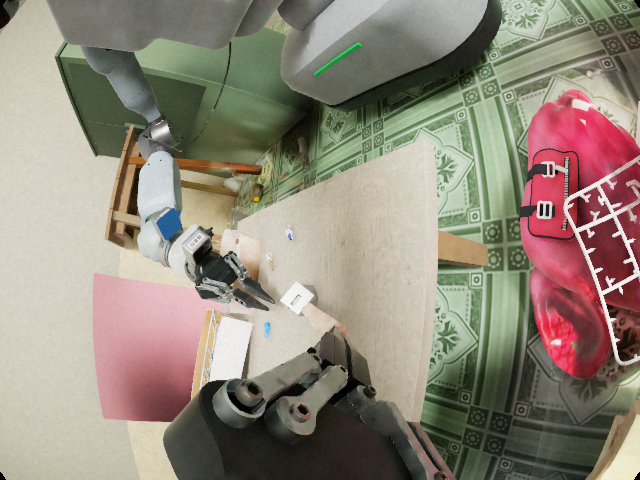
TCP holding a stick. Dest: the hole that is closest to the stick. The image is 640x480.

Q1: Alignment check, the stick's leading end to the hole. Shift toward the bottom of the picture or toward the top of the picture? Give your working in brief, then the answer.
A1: Leading end at [305, 307], hole at [295, 300]
Gap along the axis ≈ 2.3 mm
Pushed straight in, it lands at [305, 307]
Its miss has a component of 6.9 px toward the bottom of the picture
Scale that way ≈ 0.8 px/mm
Offset = 6.9 / 0.8 = 8.6 mm
=> Up

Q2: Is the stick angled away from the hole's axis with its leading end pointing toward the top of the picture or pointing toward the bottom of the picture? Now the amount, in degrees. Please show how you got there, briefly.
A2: Leading end at [305, 307]
50 mm back along its center line: [310, 311]
If it were straight, that would be at [306, 301]
The difference has a component of 9.6 px toward the bottom of the picture
At about 0.95 px/mm, that's 9.6 / 0.95 = 10.1 mm
Its back end leans asin(10.1 / 50) = 12° that way, so its leading end points toward the top of the picture
=> Up, 12 deg

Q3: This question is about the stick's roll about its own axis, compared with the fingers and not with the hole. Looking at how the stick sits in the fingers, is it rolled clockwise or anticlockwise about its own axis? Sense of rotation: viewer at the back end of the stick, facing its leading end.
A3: Clockwise
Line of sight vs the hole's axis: 8 deg
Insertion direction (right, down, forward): [-0.06, 0.35, 0.94]
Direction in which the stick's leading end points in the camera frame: [-0.15, 0.15, 0.98]
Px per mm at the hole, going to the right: 0.8
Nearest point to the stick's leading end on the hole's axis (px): [295, 299]
